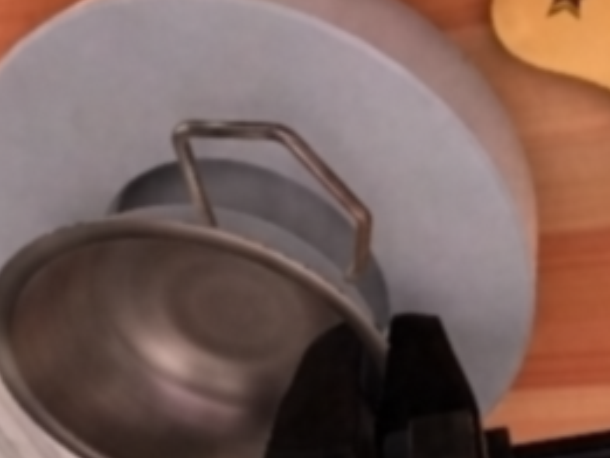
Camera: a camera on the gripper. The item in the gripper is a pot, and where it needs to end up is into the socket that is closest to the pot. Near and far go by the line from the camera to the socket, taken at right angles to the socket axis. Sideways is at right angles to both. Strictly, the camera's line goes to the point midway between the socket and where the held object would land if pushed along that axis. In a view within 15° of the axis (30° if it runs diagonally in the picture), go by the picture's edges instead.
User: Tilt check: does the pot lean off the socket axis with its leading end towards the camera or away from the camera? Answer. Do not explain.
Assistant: towards
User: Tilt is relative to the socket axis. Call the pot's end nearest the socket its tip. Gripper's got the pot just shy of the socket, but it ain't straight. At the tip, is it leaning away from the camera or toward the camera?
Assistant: Toward
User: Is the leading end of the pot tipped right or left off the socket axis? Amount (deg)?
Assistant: 4° left
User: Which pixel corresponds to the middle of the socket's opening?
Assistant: (242, 296)
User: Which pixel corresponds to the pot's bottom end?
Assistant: (236, 308)
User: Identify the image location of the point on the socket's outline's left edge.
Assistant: (101, 222)
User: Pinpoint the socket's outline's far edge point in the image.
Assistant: (196, 383)
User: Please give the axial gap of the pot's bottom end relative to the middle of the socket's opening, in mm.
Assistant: 6
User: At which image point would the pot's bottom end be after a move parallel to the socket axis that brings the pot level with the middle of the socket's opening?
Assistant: (243, 294)
